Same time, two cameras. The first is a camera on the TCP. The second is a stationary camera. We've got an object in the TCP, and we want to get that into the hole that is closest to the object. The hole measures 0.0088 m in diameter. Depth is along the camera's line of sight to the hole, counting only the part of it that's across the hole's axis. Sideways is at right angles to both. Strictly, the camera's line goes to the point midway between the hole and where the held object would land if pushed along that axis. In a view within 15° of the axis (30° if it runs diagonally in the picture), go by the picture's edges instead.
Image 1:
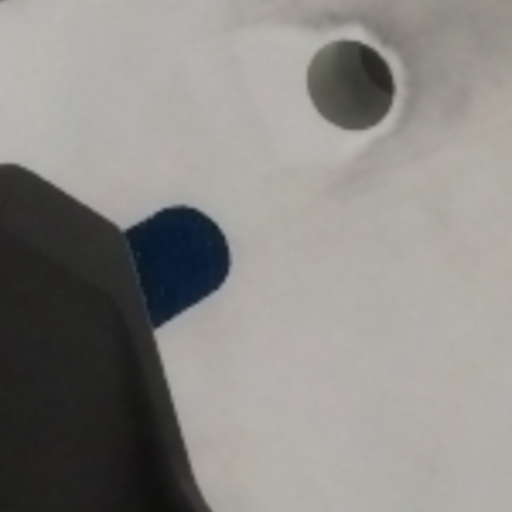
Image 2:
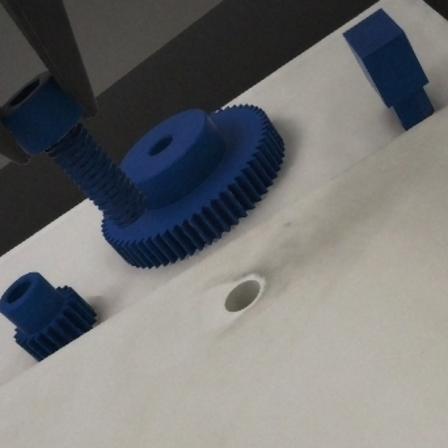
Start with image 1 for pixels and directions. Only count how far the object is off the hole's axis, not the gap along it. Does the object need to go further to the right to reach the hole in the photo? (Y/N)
Y
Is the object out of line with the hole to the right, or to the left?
left
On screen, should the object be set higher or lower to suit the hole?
higher
